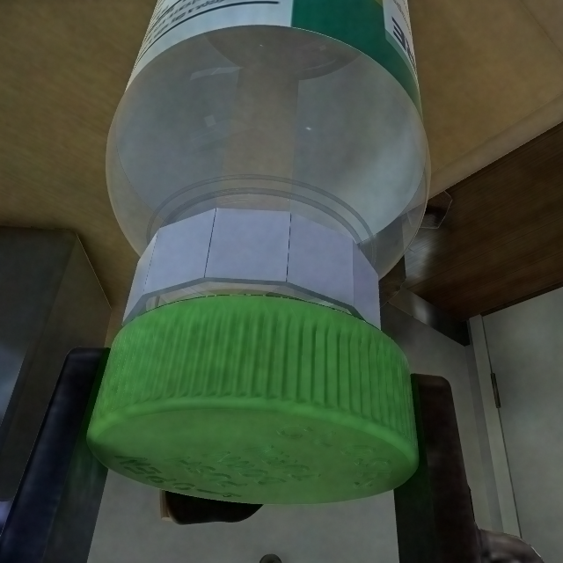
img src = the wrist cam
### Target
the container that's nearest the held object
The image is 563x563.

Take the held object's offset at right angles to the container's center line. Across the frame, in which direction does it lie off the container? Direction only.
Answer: right
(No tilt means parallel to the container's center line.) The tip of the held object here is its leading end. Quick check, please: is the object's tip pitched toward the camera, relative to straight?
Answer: No
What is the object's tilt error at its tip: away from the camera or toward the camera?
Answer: The tip is off by 2° away from the camera.
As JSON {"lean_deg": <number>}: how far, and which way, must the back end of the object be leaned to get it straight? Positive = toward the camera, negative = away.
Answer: {"lean_deg": -2}
